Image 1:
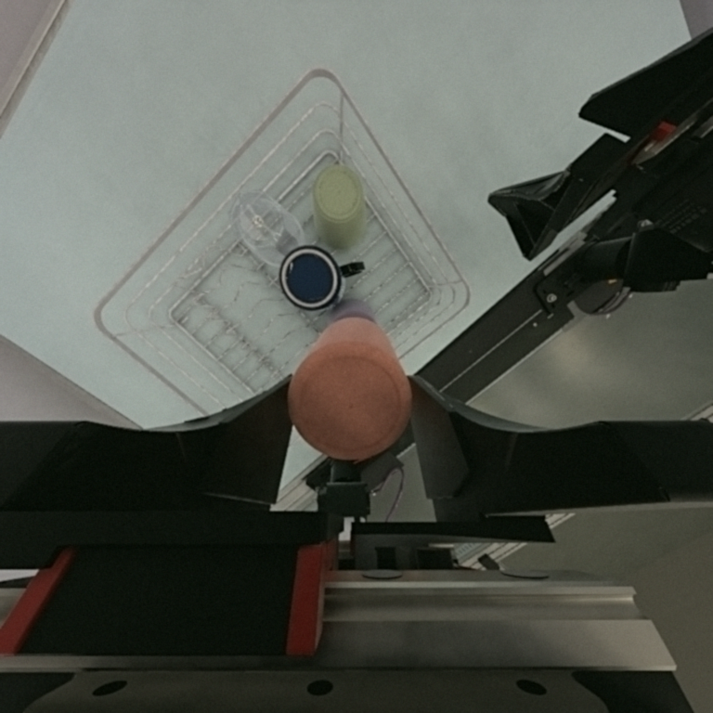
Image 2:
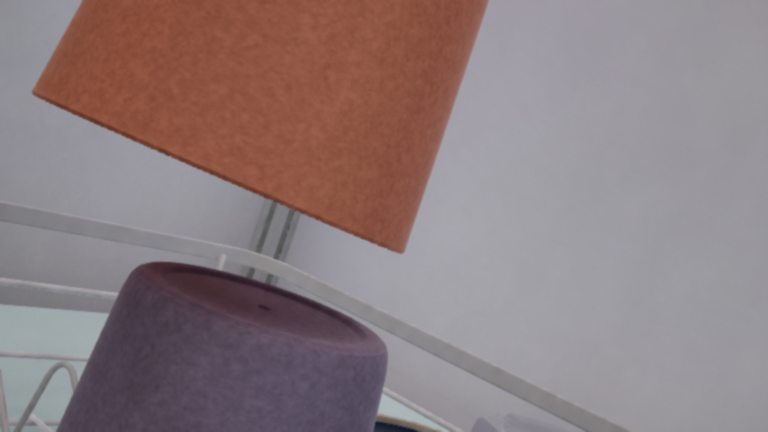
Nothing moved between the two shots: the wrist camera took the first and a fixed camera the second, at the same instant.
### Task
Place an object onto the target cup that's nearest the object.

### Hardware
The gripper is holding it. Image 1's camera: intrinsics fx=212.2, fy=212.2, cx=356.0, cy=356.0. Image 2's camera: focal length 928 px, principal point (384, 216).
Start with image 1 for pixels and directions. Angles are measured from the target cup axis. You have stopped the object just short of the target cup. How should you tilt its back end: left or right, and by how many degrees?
Right, 3°
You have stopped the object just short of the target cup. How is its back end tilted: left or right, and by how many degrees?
Left, 3°
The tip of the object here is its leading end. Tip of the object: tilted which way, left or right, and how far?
3° to the right
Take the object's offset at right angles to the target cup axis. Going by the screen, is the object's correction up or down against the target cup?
The correction is up on the screen.
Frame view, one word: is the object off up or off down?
down
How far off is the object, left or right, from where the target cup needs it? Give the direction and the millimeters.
2.1 mm left
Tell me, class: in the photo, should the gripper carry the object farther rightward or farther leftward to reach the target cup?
It should carry it farther rightward.
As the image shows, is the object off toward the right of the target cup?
No
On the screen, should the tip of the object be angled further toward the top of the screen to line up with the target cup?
Yes
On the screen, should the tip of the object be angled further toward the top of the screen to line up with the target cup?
Yes
